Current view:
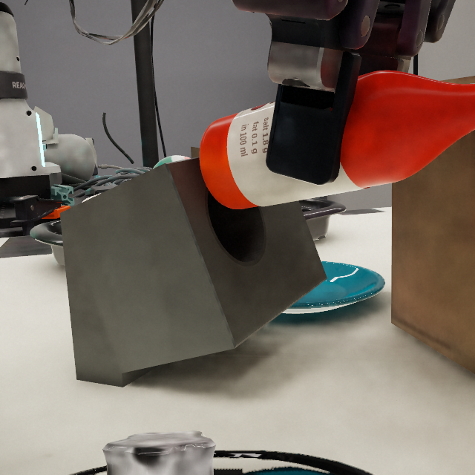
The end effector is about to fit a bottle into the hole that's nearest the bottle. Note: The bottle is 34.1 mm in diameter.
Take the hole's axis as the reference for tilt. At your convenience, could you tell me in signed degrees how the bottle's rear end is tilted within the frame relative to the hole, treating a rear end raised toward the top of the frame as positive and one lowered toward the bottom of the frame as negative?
-8°
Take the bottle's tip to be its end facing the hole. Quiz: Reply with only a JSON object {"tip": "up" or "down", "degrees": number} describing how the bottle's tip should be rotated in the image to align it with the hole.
{"tip": "down", "degrees": 8}
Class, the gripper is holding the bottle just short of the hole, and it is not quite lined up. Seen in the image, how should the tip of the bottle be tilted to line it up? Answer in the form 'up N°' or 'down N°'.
down 8°
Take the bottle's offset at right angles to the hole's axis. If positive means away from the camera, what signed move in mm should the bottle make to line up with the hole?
+3 mm
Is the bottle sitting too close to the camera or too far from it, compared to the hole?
Too close
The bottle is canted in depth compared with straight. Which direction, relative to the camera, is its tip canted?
Away from the camera
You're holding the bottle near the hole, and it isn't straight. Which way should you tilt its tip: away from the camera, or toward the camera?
toward
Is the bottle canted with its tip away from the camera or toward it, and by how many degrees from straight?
Tip away from the camera, 6°
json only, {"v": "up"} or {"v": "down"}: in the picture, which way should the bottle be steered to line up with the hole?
{"v": "down"}
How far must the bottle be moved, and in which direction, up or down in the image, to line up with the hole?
19 mm down
